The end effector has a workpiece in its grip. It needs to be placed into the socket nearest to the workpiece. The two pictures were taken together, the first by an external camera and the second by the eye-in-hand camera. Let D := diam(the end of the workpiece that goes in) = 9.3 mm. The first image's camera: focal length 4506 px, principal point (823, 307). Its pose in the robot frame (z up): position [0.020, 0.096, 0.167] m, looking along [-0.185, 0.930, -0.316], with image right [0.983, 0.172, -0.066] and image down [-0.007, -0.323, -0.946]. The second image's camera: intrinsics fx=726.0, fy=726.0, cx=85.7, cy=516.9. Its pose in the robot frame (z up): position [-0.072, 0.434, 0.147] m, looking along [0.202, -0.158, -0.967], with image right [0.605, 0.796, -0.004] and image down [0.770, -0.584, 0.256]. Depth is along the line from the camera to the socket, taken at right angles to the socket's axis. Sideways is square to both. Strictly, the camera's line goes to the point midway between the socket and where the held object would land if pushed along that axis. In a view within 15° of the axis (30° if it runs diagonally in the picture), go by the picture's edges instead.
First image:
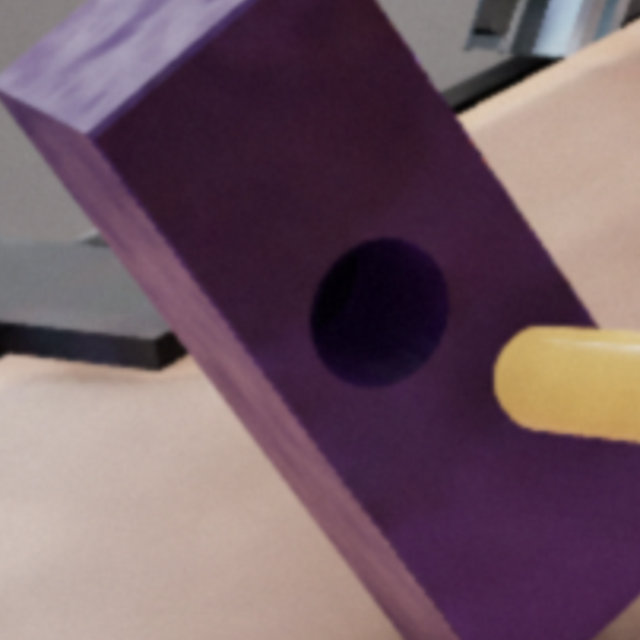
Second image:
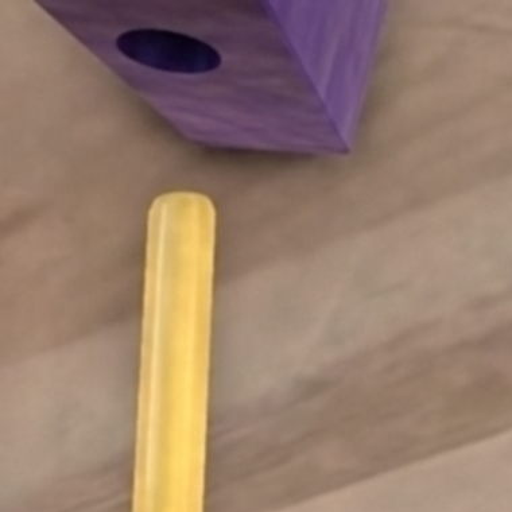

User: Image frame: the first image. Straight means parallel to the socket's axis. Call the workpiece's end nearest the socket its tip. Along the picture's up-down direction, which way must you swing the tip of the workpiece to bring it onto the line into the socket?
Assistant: Upward
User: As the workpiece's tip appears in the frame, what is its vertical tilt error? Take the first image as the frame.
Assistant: Tip tilted down
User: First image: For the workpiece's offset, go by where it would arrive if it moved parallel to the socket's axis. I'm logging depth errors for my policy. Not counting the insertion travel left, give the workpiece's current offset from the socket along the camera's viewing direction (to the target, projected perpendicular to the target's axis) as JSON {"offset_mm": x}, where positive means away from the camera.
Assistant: {"offset_mm": 6.6}
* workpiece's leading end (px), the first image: (529, 377)
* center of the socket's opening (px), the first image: (380, 313)
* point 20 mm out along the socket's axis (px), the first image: (485, 368)
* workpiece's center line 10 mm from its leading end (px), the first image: (597, 382)
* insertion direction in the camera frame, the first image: [-0.53, -0.23, 0.81]
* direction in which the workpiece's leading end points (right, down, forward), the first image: [-0.63, -0.04, 0.78]
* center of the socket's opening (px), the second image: (168, 52)
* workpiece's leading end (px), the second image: (182, 202)
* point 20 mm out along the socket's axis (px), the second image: (137, 217)
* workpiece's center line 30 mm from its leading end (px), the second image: (171, 420)
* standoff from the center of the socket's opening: 16.5 mm
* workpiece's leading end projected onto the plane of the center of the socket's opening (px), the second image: (209, 70)
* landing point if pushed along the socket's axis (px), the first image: (442, 331)
